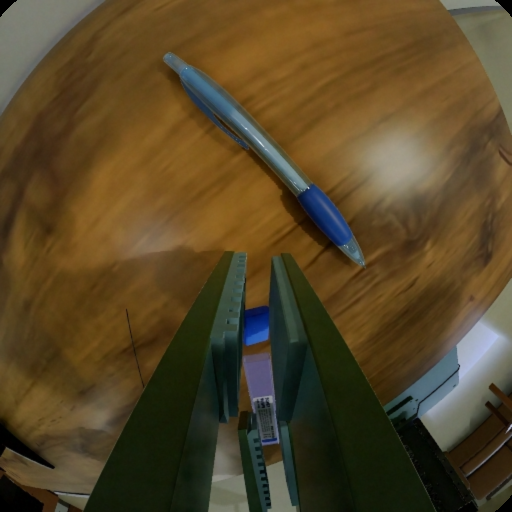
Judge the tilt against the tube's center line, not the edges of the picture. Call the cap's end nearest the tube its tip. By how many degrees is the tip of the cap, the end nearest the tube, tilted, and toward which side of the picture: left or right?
8° to the left

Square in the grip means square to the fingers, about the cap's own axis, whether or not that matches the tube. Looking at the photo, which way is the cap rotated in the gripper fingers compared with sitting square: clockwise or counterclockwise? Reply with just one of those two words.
counterclockwise

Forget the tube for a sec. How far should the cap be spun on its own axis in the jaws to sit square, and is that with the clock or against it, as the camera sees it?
28 degrees with the clock

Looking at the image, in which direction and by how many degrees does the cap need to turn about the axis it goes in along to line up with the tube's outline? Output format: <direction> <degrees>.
clockwise 23

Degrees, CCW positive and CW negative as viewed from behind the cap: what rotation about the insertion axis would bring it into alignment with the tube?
-23°

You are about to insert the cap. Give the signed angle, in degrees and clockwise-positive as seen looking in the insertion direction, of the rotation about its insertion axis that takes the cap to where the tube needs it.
+23°
